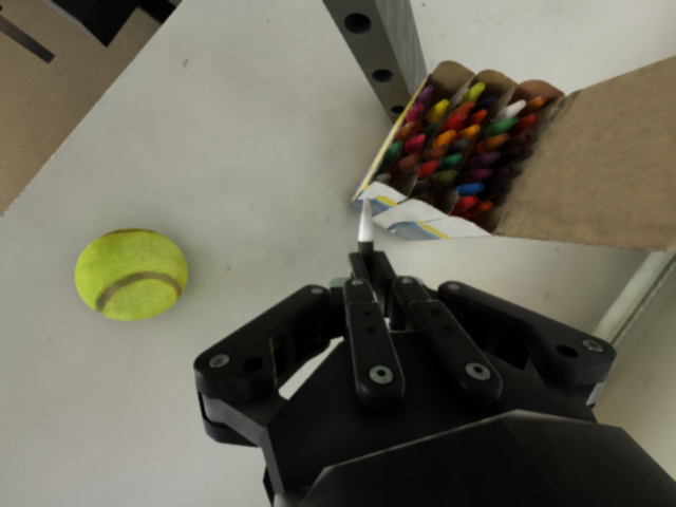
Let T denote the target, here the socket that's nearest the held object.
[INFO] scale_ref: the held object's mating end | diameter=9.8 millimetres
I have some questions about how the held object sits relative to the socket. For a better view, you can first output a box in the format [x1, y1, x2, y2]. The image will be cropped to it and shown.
[190, 0, 510, 320]
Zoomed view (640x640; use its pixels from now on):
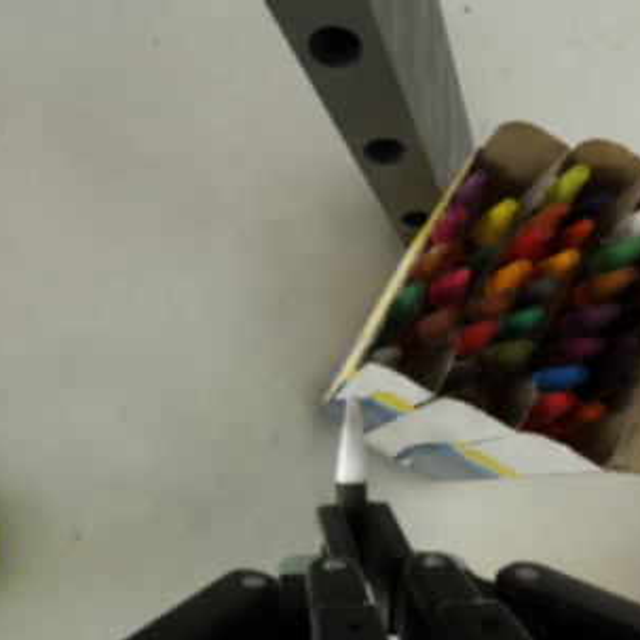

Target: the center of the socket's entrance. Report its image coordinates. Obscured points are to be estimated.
(385, 151)

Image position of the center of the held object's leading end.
(353, 395)

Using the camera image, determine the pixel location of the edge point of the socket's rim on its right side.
(406, 153)

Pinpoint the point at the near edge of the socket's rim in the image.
(387, 138)

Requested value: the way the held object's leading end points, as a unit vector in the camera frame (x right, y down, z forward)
[0.00, -0.99, -0.14]

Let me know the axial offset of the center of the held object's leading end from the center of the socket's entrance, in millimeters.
72 mm

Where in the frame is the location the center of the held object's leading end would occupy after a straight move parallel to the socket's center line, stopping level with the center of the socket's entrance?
(386, 141)

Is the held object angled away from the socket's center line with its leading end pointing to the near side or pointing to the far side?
near side

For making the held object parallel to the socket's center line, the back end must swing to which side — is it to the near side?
yes

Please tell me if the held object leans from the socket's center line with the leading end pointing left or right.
left

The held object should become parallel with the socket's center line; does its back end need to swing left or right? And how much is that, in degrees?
left, 7°

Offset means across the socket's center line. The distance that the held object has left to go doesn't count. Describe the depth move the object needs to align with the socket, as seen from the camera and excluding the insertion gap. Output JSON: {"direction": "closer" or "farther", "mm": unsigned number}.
{"direction": "farther", "mm": 5}

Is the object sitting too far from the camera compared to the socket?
No
